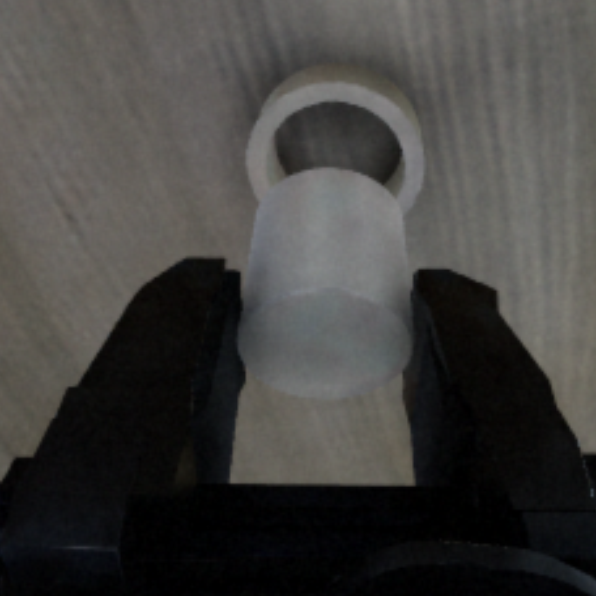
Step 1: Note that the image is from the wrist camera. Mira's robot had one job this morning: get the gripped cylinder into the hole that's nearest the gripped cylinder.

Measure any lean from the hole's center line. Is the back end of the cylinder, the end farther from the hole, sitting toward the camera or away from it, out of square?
Away from it
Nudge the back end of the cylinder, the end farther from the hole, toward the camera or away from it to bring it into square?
Toward the camera
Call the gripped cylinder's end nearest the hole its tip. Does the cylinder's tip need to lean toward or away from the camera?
It needs to lean away from the camera.
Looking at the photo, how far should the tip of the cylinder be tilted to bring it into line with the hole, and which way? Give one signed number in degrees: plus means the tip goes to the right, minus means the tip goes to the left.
4.0°
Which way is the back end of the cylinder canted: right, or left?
It's canted right.
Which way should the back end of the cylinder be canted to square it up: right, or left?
It should be canted left.
